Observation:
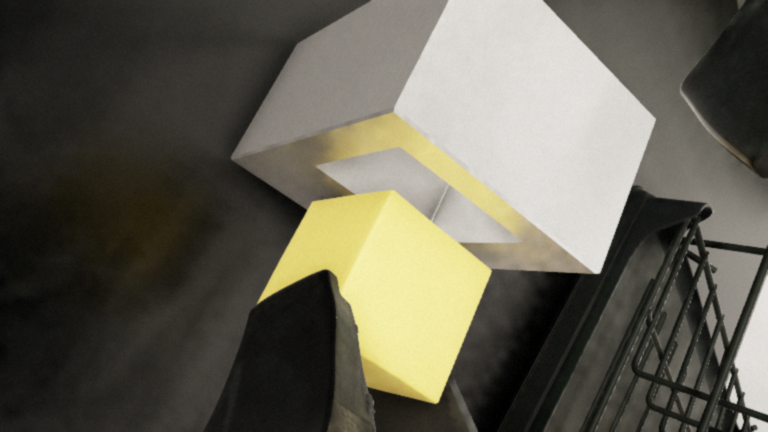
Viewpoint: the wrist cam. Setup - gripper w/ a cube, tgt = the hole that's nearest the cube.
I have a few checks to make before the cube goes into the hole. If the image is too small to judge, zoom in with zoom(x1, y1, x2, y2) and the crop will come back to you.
zoom(260, 32, 660, 432)
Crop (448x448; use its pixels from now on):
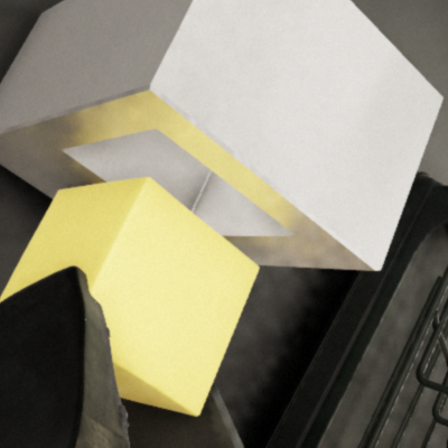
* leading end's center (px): (157, 225)
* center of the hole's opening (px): (172, 190)
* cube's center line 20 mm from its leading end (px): (118, 306)
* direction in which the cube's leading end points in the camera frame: [0.41, -0.84, 0.36]
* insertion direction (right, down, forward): [0.42, -0.86, 0.30]
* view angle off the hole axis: 70°
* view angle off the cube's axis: 70°
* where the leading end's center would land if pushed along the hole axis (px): (164, 209)
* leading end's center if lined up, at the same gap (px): (164, 208)
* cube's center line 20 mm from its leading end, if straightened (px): (117, 308)
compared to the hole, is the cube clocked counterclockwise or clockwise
clockwise
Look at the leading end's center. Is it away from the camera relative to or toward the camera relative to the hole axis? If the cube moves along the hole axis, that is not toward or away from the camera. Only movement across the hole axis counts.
away
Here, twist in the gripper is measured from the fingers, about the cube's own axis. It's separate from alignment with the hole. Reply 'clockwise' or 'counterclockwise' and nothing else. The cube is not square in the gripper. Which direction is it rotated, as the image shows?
counterclockwise
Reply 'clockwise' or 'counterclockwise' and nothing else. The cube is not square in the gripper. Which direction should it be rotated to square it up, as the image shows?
clockwise
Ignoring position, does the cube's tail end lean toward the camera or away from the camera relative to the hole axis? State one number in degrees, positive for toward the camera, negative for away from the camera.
4
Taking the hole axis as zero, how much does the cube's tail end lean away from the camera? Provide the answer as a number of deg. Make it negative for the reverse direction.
-4
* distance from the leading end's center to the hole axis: 13.5 mm
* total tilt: 4°
